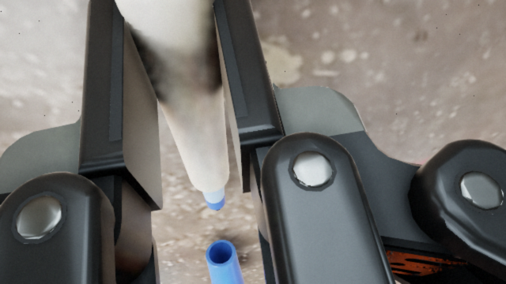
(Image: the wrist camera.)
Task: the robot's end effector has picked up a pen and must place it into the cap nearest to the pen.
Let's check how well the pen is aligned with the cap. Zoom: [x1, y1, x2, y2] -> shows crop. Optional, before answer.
[160, 154, 290, 284]
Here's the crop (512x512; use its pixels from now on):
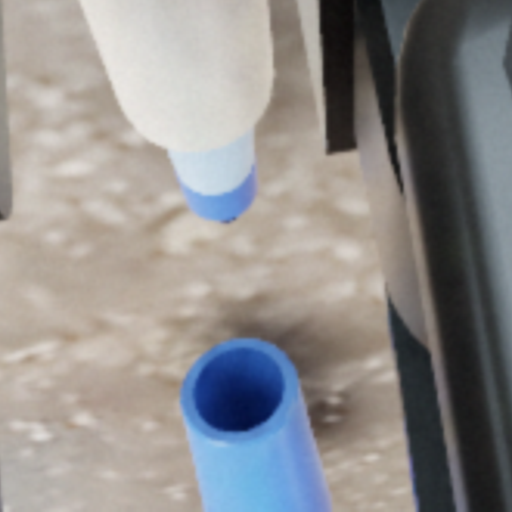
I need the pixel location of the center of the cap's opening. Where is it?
(238, 389)
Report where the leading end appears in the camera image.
(227, 215)
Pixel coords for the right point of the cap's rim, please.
(283, 375)
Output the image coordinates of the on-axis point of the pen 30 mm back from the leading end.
(193, 69)
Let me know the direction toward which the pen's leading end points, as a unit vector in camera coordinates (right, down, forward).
[0.01, 0.59, 0.80]
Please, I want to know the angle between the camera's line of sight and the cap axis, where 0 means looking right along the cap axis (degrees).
31°
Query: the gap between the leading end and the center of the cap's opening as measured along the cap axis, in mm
34 mm
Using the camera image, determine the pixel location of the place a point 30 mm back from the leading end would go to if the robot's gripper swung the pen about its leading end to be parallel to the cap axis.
(182, 13)
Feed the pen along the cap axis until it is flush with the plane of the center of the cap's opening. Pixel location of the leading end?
(265, 382)
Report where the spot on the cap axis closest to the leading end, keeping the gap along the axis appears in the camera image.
(197, 223)
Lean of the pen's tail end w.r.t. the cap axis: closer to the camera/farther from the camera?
closer
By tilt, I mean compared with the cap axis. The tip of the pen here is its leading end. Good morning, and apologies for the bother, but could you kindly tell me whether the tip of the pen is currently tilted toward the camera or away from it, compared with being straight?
Away
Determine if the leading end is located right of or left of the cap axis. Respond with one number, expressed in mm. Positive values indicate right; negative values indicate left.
3
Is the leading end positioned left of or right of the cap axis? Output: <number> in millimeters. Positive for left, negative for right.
-3
